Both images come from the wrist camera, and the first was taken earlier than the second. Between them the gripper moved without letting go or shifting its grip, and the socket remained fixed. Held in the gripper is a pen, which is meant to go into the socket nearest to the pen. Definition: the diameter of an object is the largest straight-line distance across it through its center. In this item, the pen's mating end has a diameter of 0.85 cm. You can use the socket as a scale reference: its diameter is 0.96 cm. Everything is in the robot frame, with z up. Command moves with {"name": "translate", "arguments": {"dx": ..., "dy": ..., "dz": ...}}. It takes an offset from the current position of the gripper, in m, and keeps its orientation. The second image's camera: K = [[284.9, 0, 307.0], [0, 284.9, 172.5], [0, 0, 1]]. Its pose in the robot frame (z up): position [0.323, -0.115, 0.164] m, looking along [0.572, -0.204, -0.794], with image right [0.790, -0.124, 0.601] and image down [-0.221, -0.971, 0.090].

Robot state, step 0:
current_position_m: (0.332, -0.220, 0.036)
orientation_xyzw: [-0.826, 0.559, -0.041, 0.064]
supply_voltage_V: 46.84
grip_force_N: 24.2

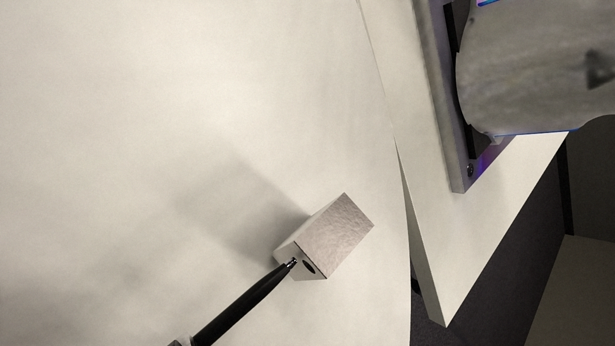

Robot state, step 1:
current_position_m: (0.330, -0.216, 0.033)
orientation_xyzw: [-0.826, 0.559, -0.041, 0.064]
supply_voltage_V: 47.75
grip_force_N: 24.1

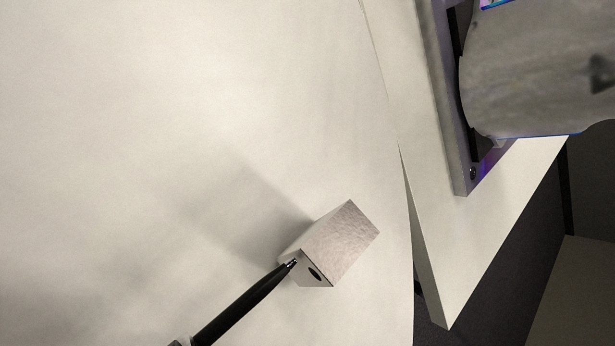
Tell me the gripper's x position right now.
0.330 m
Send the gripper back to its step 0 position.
{"name": "translate", "arguments": {"dx": 0.002, "dy": -0.004, "dz": 0.003}}
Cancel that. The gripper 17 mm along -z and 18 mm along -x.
{"name": "translate", "arguments": {"dx": -0.018, "dy": 0.000, "dz": -0.017}}
